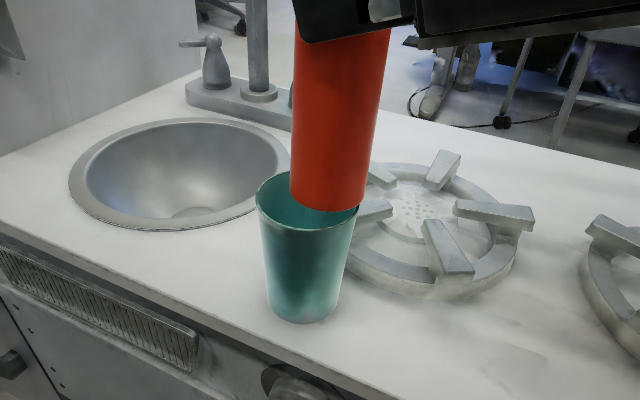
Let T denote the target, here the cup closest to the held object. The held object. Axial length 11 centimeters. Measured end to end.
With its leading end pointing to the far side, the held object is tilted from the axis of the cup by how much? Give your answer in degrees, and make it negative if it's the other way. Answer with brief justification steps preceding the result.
If it were straight, the held object would be seen about 55° from end-on
It's seen about 59° from end-on
Its tail end leans 59 - 55 = 4° to the far side, so its leading end points to the near side
Final answer: -4
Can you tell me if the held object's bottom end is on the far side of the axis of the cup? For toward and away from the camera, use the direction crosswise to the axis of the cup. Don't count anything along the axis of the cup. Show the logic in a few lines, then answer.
Leading end at (326, 191), cup at (307, 196)
Gap along the axis ≈ 2.0 mm
Pushed straight in, it lands at (326, 195)
Its miss has a component of 2.5 px to the far side
Scale that way ≈ 1.28 px/mm
Offset = 2.5 / 1.28 = 2.0 mm
Final answer: Yes
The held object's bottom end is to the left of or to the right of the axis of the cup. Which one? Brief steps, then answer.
Leading end at (326, 191), cup at (307, 196)
Gap along the axis ≈ 2.0 mm
Pushed straight in, it lands at (326, 195)
Its miss has a component of 18.5 px right
Scale that way ≈ 2.2 px/mm
Offset = 18.5 / 2.2 = 8.4 mm
Final answer: Right
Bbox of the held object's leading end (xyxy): [289, 173, 364, 212]
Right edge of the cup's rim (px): (357, 200)
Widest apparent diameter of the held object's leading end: 75 px
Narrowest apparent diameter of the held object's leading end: 39 px
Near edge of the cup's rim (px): (304, 228)
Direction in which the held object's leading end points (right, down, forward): [-0.07, 0.84, 0.53]
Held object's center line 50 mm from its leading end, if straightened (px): (336, 84)
